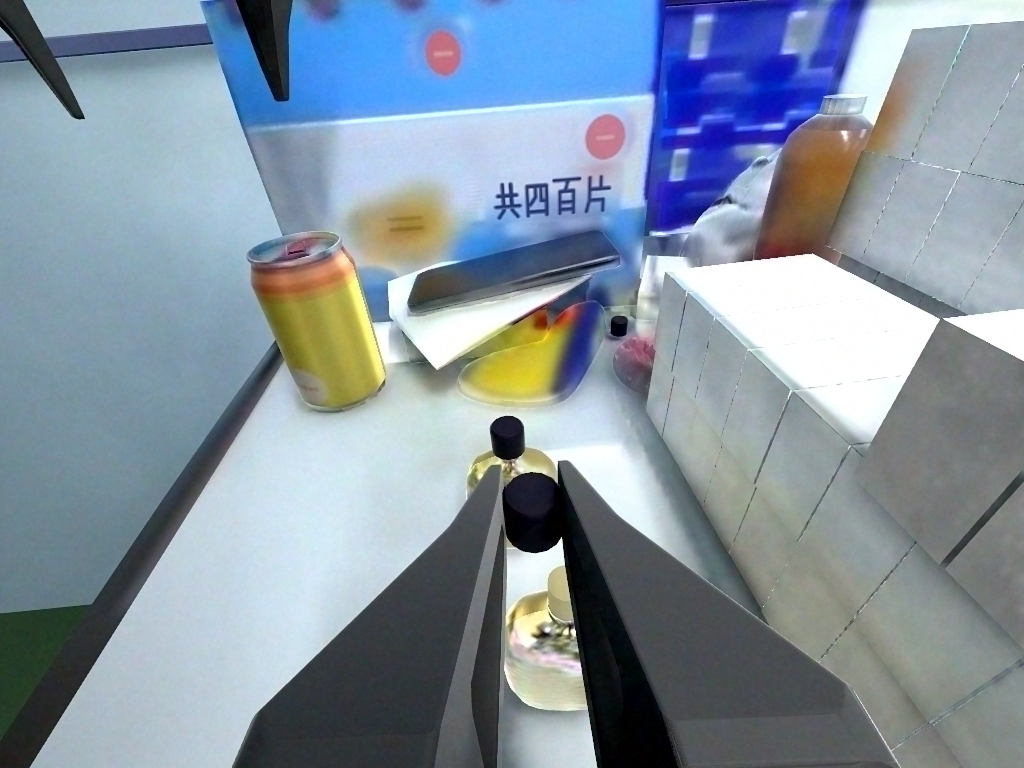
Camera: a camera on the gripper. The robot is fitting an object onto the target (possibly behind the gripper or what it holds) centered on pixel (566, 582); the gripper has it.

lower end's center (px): (534, 528)
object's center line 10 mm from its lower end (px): (532, 503)
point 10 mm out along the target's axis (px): (566, 564)
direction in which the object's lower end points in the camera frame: [0.07, 0.81, 0.58]
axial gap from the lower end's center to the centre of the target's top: 32 mm
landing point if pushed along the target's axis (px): (538, 592)
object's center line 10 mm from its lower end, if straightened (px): (532, 503)
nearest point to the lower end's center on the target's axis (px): (566, 517)
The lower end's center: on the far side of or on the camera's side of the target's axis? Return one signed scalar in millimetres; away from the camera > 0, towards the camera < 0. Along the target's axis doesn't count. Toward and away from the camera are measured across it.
-3
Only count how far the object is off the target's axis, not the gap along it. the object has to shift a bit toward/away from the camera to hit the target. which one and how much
away, 3 mm
